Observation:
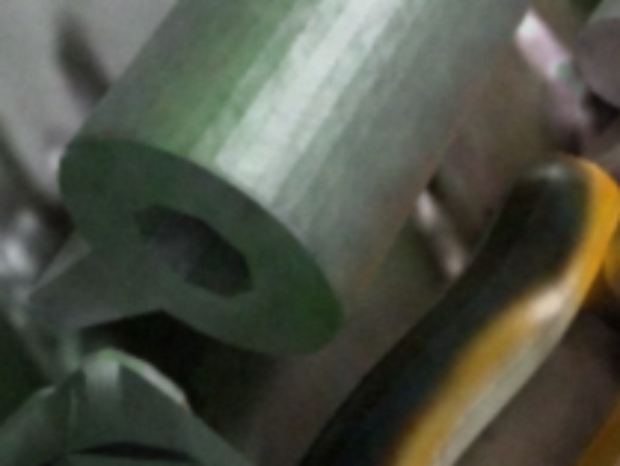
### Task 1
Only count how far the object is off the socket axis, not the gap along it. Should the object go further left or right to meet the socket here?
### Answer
left
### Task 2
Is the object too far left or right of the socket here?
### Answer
right
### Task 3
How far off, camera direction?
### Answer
4.4 mm too close to the camera.
